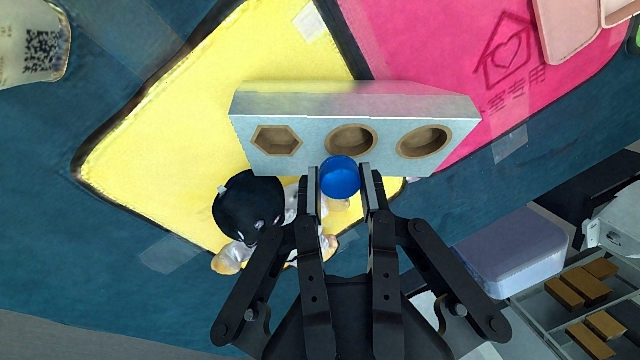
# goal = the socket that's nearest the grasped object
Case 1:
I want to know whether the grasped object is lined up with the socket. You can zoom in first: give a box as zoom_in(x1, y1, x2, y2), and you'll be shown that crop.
zoom_in(280, 90, 410, 220)
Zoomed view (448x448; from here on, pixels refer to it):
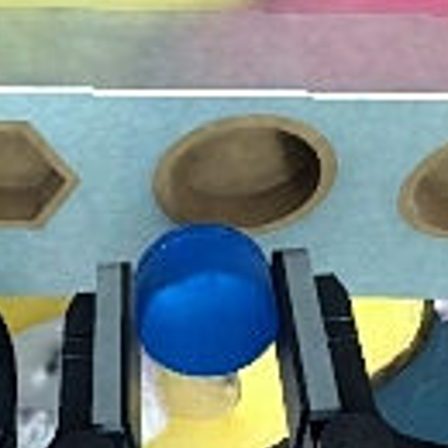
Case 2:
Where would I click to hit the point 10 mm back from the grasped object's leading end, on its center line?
(204, 308)
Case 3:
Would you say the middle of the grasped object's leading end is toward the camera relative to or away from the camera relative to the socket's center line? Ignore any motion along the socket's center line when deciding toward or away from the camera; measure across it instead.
away
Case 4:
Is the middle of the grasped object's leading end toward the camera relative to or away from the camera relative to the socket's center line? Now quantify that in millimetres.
7 mm away
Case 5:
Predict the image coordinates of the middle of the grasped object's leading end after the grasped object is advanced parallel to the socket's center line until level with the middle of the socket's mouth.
(196, 208)
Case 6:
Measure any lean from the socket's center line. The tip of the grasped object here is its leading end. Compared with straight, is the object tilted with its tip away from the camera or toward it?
It's tilted with its tip away from the camera.
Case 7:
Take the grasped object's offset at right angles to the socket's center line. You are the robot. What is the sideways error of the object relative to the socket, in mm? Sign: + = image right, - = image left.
-11 mm
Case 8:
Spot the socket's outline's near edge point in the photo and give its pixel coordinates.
(241, 127)
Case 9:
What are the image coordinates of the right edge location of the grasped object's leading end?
(270, 270)
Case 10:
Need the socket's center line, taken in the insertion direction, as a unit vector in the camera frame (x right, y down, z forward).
[-0.02, -0.86, 0.51]
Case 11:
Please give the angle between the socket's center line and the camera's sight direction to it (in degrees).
50
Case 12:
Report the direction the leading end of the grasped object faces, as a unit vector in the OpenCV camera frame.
[0.02, -0.65, 0.76]
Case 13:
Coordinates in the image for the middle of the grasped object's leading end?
(201, 278)
